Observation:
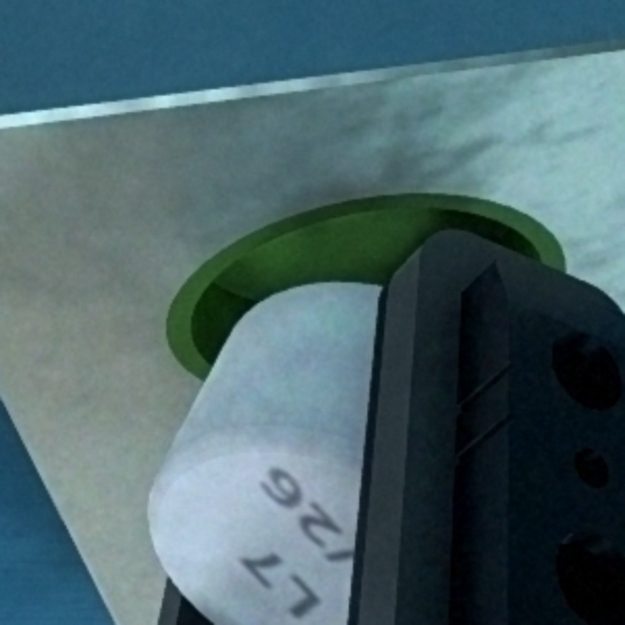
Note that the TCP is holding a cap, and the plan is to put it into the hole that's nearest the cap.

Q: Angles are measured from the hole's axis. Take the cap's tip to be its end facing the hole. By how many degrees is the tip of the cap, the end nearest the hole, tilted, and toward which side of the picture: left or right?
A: 25° to the right

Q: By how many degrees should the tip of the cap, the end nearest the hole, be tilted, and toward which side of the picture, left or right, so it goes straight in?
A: 25° to the left

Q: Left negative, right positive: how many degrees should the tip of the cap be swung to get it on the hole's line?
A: -25°

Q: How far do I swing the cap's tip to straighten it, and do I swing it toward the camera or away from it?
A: 19°, toward the camera

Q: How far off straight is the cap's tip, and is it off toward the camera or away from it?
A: 19°, away from the camera

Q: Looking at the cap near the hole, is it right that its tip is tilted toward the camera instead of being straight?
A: No
